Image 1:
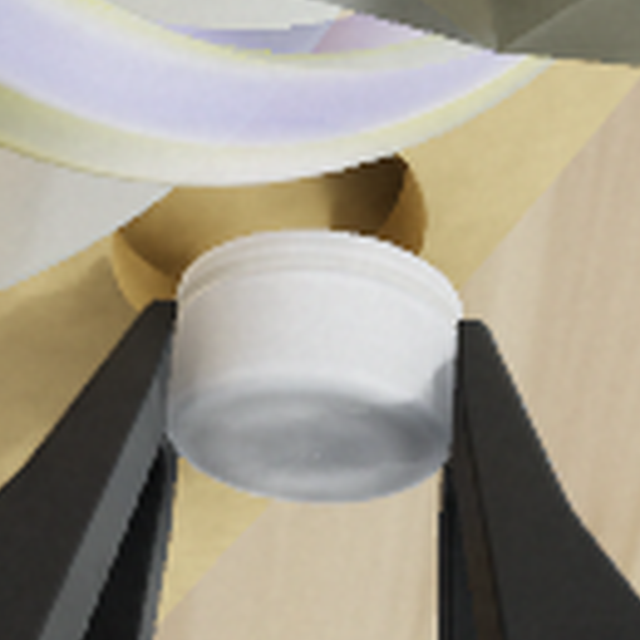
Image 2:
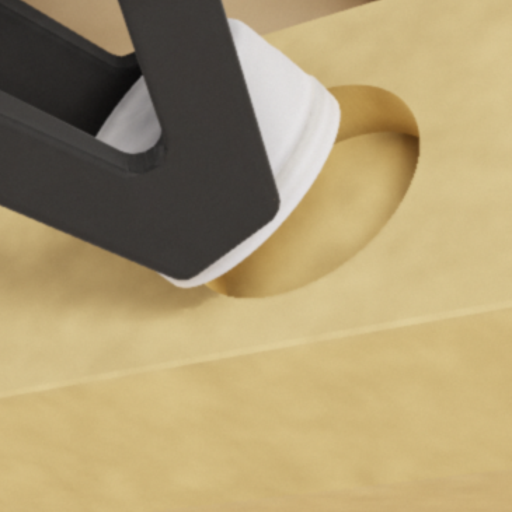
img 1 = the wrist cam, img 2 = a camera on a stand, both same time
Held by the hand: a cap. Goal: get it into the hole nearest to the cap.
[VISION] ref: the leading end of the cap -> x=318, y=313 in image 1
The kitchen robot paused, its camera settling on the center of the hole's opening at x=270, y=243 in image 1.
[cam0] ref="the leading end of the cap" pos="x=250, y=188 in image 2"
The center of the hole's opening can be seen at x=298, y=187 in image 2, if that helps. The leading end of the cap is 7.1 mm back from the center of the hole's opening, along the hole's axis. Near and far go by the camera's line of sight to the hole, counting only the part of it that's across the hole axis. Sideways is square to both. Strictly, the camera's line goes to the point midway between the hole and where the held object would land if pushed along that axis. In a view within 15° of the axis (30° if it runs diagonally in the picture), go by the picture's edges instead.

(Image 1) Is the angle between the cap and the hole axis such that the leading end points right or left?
right

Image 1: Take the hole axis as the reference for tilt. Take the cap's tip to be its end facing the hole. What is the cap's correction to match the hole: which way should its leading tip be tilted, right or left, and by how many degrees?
Left, 15.3 degrees

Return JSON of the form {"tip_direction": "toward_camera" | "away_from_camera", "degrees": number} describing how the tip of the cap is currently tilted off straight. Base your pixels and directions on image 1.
{"tip_direction": "toward_camera", "degrees": 8.6}

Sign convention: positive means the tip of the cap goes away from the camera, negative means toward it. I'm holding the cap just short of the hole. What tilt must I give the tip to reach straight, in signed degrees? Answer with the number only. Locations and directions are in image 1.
8.6

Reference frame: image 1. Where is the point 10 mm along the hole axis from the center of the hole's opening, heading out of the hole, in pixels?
x=285, y=311

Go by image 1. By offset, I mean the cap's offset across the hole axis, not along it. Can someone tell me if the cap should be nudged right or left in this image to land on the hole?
It should be nudged left.

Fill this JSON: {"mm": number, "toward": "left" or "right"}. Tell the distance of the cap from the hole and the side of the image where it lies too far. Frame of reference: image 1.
{"mm": 3.3, "toward": "right"}

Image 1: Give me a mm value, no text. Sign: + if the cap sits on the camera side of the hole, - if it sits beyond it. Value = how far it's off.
-4.6

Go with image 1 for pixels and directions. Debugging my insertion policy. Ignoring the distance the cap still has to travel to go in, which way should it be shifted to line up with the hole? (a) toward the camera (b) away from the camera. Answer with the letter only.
a

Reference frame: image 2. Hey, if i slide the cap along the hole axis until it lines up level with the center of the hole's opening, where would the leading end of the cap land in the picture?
x=281, y=223

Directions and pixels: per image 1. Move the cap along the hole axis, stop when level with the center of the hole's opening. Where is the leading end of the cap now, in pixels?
x=307, y=266

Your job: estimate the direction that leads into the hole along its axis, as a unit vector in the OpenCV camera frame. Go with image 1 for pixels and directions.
[-0.19, -0.61, 0.77]

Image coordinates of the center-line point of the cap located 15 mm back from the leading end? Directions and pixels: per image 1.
x=307, y=440

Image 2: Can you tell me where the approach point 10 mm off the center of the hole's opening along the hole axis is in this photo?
x=257, y=137
